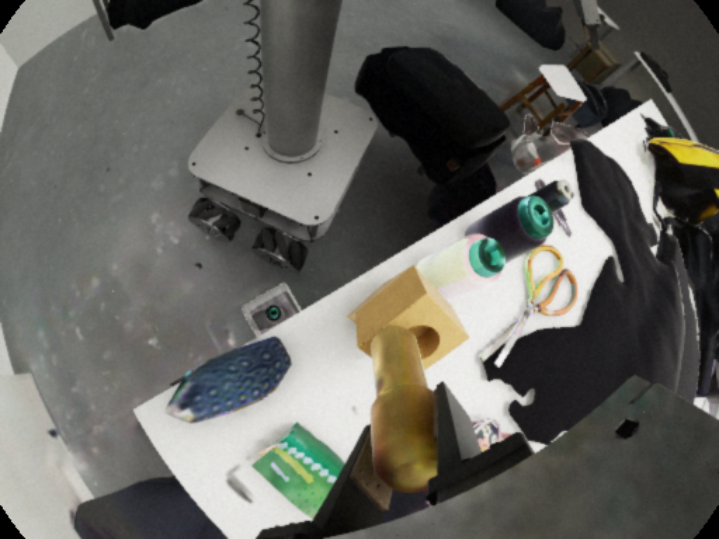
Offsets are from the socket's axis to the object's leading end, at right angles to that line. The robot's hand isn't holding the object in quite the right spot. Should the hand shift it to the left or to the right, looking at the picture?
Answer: It should shift it to the right.
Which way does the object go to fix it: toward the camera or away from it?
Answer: Away from the camera, 9.8 mm.
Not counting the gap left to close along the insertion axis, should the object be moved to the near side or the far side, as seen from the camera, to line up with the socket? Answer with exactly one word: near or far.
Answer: far
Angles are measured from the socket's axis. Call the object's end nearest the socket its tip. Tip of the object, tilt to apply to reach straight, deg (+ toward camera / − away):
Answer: 11°
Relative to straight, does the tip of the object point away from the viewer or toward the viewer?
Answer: away
